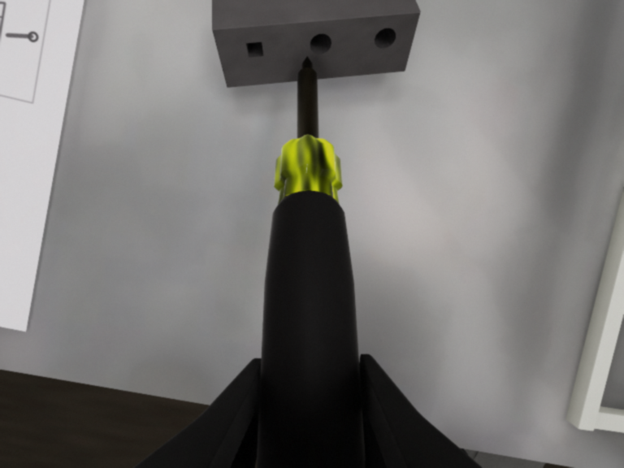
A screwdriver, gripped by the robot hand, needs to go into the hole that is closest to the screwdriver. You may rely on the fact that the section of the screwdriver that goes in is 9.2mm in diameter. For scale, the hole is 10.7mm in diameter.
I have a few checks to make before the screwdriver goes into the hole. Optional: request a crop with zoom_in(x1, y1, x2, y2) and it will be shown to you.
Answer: zoom_in(260, 20, 360, 120)
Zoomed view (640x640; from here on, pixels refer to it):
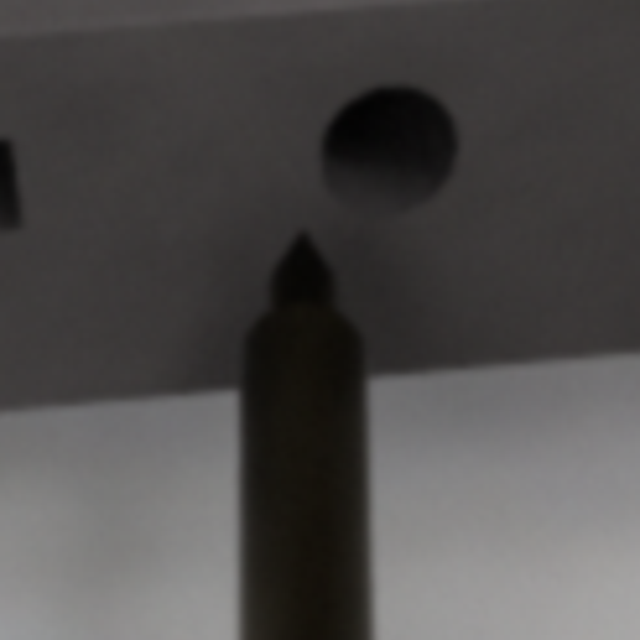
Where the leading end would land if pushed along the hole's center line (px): (293, 181)
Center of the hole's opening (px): (388, 152)
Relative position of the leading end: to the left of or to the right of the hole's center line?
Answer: Left
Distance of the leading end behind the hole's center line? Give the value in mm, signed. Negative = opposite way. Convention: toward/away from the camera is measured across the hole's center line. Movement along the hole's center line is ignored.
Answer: 0.3
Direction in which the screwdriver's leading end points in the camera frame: [-0.01, -0.87, 0.49]
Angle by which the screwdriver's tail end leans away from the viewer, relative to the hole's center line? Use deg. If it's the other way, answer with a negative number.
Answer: -3
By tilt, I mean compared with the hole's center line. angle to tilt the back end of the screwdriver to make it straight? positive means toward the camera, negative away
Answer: -3°
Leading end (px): (302, 228)
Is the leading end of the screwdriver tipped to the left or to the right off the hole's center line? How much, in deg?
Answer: 6° right
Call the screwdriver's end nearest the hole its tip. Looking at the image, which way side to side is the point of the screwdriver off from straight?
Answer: Right
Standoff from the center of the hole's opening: 5.5 mm
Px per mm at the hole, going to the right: 13.3
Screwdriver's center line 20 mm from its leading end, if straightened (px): (336, 411)
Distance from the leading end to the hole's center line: 7.5 mm
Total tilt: 7°
